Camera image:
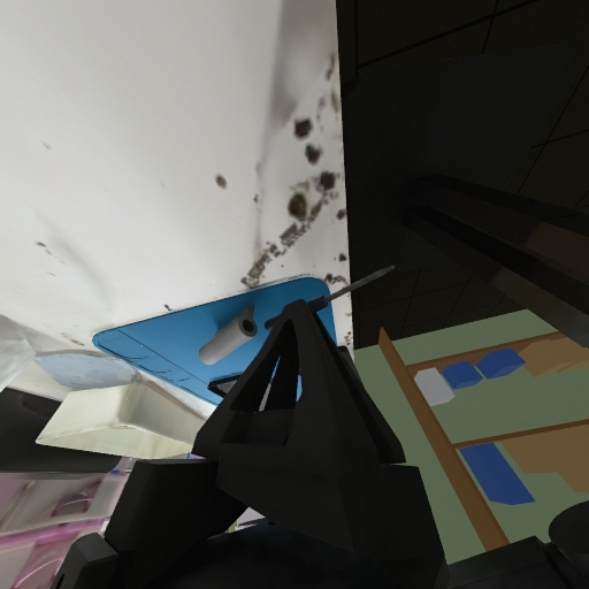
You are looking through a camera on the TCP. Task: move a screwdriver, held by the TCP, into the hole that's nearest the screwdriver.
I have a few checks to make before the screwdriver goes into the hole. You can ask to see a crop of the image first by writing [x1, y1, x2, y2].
[190, 280, 310, 400]
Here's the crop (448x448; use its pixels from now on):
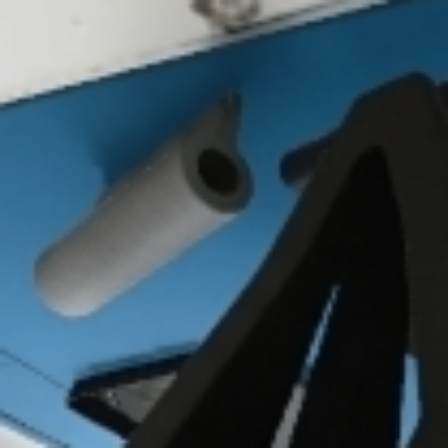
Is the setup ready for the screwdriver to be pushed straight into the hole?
Not yet. Swing the screwdriver's tail end 8.0 deg up in the image and 4.8 deg away from the camera, pivoting on its leading end. Move the screwdriver 8.1 mm up in the image and 6.6 mm towards the camera. Then guide it straight in.
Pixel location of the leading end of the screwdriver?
x=291, y=173
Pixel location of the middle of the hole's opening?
x=218, y=171
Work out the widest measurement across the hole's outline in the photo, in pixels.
53
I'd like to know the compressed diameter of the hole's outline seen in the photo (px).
35
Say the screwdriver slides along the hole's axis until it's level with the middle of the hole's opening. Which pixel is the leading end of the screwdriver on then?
x=262, y=193
